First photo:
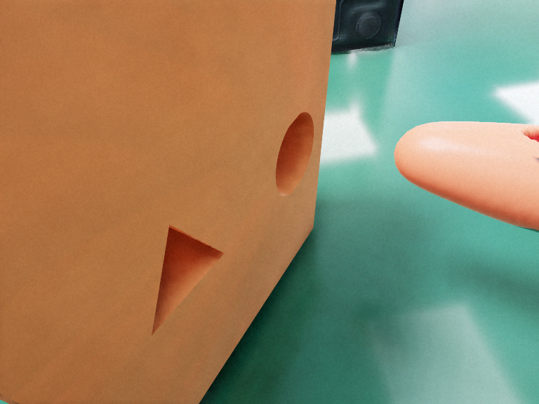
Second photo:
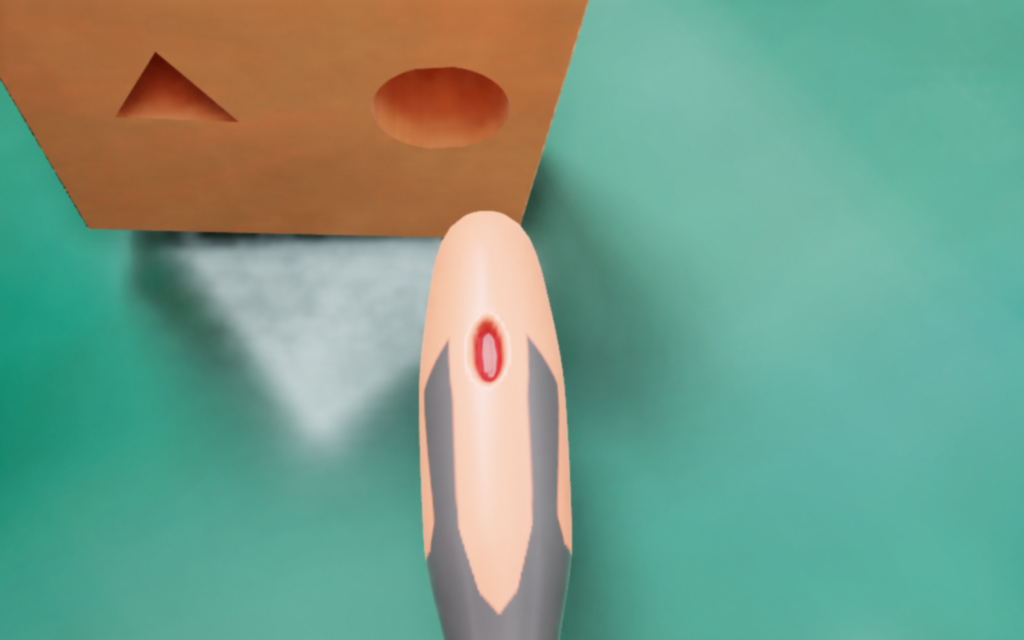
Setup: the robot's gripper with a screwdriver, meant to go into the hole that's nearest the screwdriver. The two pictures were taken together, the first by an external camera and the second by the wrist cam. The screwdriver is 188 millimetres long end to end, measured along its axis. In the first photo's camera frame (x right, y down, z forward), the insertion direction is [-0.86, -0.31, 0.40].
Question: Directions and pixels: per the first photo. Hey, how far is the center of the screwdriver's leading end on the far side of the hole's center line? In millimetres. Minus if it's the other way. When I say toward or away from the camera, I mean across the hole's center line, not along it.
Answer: 3
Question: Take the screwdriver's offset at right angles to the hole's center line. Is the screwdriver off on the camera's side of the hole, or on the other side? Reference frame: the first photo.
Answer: the other side
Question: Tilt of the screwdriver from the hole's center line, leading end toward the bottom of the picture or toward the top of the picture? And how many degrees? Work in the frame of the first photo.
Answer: down, 0.4 degrees
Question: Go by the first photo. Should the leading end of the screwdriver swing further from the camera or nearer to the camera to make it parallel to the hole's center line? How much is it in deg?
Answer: nearer, 0.2 degrees
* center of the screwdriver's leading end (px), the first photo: (395, 147)
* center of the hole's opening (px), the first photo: (296, 155)
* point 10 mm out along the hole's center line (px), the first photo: (325, 163)
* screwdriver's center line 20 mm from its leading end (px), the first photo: (475, 165)
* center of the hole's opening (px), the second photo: (441, 110)
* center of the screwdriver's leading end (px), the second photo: (484, 216)
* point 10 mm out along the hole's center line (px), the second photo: (441, 152)
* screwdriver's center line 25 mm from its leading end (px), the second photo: (490, 344)
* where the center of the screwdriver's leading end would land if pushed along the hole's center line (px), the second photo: (479, 91)
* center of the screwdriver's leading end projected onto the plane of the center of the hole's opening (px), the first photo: (306, 127)
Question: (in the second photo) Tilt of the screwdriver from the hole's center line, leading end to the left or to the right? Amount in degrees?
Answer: left, 0.1 degrees
